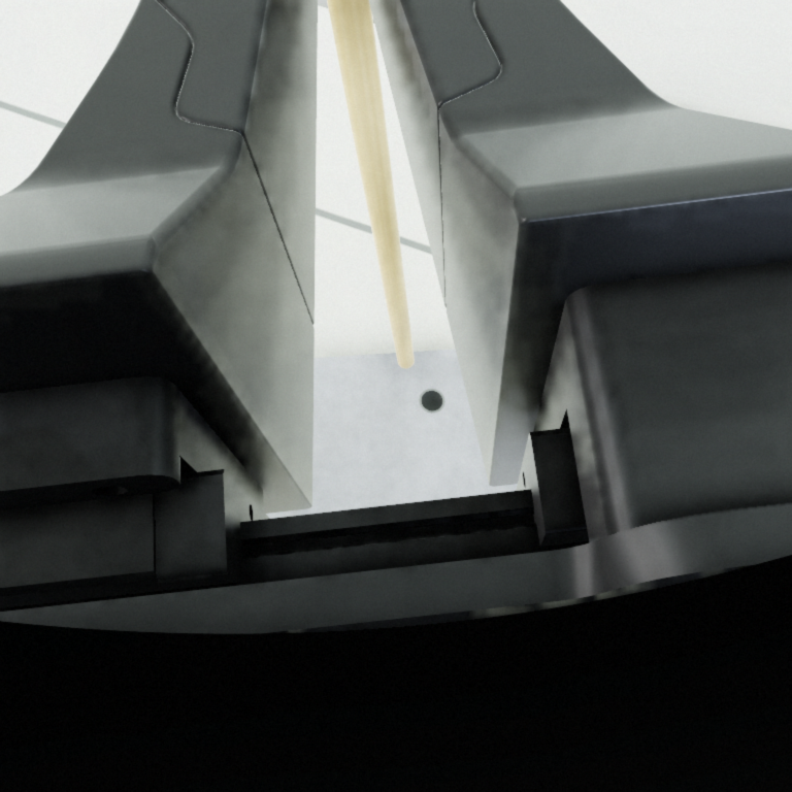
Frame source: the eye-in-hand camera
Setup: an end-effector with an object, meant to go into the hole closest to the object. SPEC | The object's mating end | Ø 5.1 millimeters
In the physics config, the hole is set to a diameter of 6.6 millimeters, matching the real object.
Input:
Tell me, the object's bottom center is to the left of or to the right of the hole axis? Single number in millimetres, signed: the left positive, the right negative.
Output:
10.6
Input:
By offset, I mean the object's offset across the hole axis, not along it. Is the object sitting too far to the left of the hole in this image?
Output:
Yes
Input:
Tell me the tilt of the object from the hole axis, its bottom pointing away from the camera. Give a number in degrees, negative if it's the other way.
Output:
7
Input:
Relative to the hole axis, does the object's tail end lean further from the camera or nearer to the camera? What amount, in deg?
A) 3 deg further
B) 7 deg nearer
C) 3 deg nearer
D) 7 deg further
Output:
B
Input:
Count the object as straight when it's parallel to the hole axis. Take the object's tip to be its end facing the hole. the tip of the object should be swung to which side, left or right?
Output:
left
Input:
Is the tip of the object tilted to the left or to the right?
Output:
The tip is tilted to the right.
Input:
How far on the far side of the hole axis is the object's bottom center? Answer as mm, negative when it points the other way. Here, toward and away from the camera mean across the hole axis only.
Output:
5.9
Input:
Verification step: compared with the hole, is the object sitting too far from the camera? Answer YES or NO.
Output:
YES
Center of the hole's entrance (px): [432, 400]
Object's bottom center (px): [406, 361]
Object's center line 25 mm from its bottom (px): [401, 333]
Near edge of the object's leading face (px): [404, 369]
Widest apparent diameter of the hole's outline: 22 px
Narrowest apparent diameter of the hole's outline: 20 px
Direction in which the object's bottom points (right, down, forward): [0.06, 0.27, 0.96]
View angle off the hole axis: 21 deg
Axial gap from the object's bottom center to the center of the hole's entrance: 10.4 mm
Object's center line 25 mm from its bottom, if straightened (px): [413, 326]
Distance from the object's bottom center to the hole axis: 12.1 mm
